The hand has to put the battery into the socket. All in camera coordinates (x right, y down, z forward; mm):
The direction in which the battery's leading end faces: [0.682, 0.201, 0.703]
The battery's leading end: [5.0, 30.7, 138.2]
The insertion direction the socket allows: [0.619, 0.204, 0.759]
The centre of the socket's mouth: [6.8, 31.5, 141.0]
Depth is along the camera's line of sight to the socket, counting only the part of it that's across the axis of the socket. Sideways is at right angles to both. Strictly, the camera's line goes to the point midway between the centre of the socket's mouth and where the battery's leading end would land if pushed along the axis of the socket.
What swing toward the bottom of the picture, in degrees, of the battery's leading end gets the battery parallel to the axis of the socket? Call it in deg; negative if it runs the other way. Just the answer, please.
0
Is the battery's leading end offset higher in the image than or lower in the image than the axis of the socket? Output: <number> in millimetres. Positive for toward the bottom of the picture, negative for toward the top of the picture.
-0.1
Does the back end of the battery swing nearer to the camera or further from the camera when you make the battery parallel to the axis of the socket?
Nearer
